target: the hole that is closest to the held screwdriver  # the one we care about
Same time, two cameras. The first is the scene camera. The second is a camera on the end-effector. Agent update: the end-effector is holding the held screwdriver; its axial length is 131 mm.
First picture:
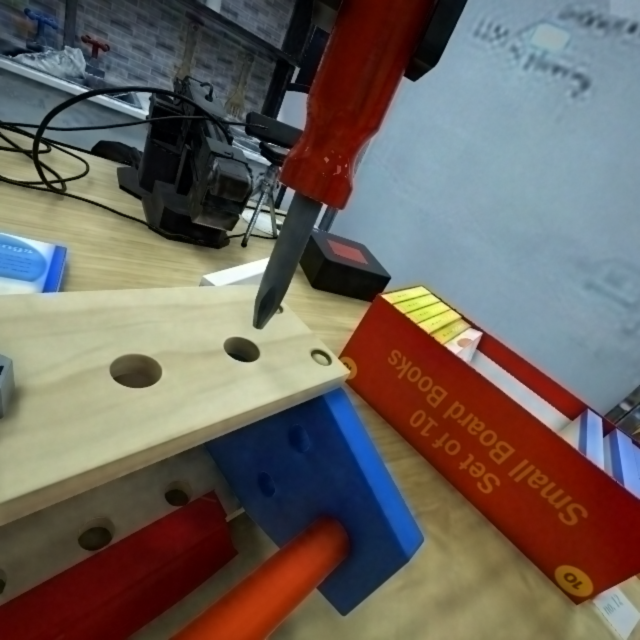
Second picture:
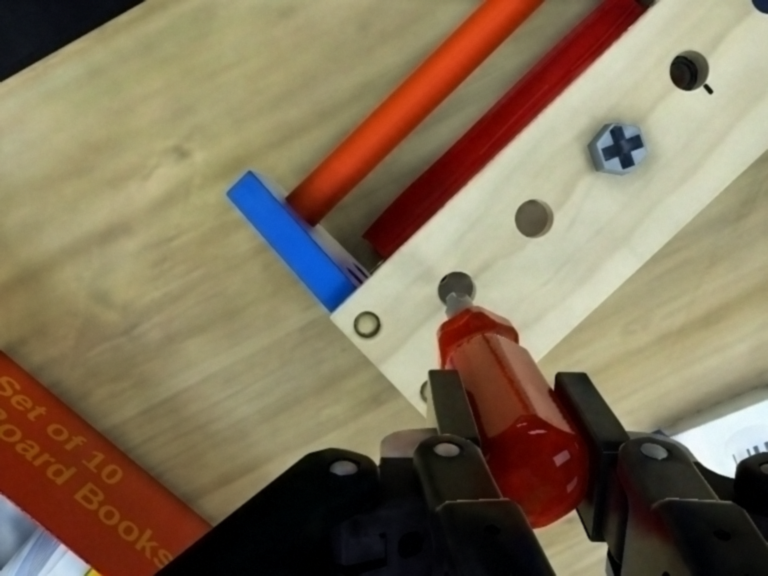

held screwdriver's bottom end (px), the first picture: [257, 327]
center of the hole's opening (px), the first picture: [242, 348]
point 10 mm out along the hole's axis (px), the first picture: [250, 329]
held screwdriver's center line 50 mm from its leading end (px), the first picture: [307, 203]
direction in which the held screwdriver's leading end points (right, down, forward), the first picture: [-0.40, 0.85, 0.34]
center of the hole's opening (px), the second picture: [457, 290]
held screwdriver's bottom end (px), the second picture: [454, 297]
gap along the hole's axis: 11.3 mm
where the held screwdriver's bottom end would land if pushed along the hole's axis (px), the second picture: [451, 293]
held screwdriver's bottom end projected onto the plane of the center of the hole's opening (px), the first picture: [247, 348]

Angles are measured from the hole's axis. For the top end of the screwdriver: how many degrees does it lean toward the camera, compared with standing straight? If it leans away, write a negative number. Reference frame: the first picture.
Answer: -9°

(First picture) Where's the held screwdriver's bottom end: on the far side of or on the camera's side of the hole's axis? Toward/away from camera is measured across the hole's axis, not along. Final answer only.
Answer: far side

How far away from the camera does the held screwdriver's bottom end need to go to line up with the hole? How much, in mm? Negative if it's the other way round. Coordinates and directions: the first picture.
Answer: -1.5

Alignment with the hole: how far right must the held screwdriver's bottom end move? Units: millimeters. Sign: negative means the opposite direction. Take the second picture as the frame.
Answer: 2.2

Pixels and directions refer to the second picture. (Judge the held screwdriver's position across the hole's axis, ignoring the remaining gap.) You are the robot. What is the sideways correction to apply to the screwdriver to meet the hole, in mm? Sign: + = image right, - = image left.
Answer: +2.2 mm
